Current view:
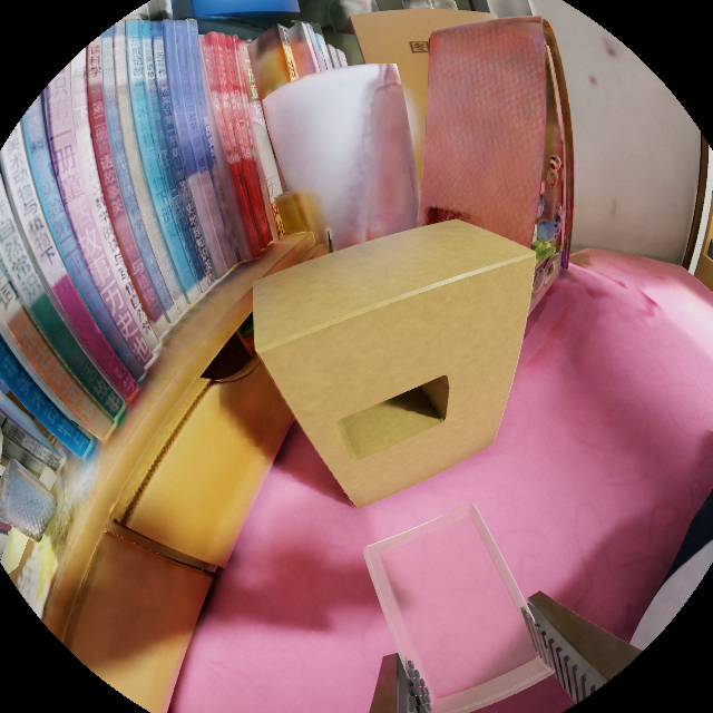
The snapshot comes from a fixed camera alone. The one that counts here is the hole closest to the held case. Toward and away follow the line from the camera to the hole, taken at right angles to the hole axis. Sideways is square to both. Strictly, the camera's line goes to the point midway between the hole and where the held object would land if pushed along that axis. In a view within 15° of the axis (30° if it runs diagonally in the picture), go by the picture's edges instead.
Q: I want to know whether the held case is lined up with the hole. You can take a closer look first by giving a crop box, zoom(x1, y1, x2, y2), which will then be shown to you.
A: zoom(190, 270, 590, 670)
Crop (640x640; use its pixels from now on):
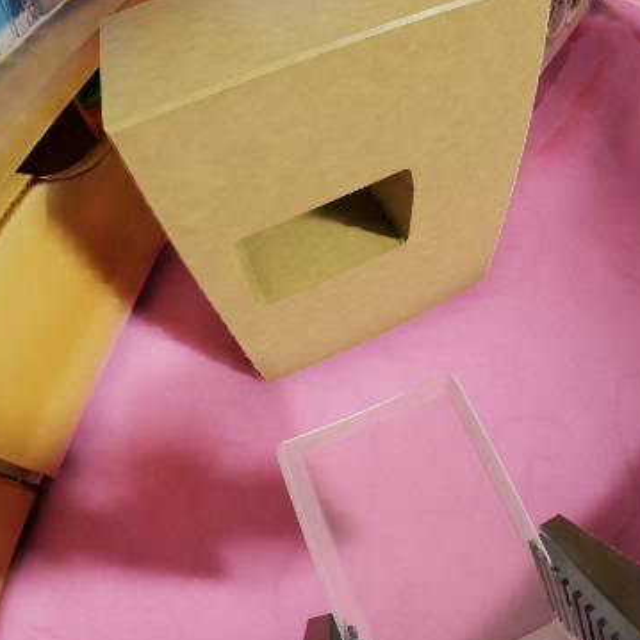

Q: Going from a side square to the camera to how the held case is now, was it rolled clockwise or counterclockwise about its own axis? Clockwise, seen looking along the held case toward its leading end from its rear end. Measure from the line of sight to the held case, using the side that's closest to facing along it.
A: Counterclockwise

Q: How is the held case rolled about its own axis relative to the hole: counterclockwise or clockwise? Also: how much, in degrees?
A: Counterclockwise, 6 degrees

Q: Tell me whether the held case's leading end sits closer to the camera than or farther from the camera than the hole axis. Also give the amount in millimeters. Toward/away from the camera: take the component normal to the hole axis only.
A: Farther, 14 mm

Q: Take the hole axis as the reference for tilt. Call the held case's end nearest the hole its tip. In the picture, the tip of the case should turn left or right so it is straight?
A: left

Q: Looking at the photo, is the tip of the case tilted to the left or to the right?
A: To the right.
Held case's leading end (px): (368, 415)
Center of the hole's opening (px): (330, 244)
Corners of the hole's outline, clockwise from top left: (223, 245), (414, 164), (410, 241), (256, 310)
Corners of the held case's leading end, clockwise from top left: (268, 441), (452, 362), (447, 388), (298, 453)
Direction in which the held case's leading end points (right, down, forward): [-0.27, -0.60, 0.75]
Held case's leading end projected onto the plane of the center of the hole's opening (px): (307, 291)
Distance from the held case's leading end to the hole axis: 17 mm
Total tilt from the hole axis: 3 degrees
